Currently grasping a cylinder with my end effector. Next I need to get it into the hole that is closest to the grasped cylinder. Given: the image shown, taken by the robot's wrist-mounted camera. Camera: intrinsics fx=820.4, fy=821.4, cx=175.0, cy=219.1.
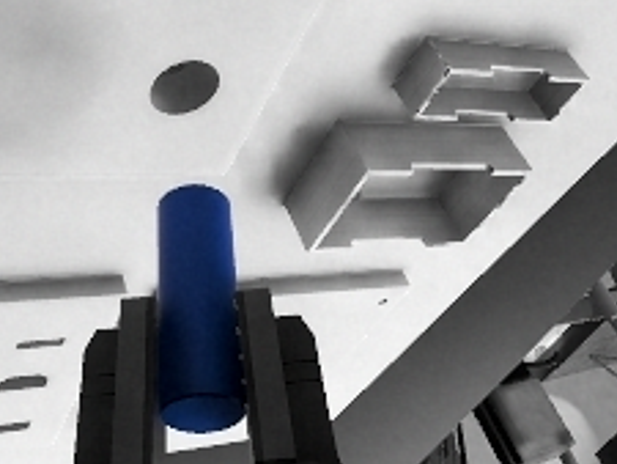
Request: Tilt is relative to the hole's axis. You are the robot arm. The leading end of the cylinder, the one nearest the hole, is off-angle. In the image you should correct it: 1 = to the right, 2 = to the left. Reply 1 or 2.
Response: 2

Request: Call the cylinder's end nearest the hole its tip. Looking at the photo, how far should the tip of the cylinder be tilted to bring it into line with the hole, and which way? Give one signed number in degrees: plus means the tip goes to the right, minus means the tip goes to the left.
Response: -14°

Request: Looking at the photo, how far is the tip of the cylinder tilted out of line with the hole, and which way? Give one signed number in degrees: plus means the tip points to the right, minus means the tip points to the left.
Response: 14°

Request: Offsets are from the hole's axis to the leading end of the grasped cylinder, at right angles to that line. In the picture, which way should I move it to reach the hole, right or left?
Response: right

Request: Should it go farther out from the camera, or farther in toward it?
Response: Farther in toward the camera, 5 mm.

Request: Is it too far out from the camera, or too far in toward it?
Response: Too far out from the camera, 5 mm.

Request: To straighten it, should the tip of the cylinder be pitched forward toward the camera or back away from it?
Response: The tip should be pitched forward toward the camera.

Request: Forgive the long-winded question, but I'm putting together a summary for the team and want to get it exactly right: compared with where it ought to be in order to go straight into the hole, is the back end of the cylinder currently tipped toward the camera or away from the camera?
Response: Toward

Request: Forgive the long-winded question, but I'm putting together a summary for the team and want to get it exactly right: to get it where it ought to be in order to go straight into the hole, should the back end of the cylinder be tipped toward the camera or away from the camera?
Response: Away
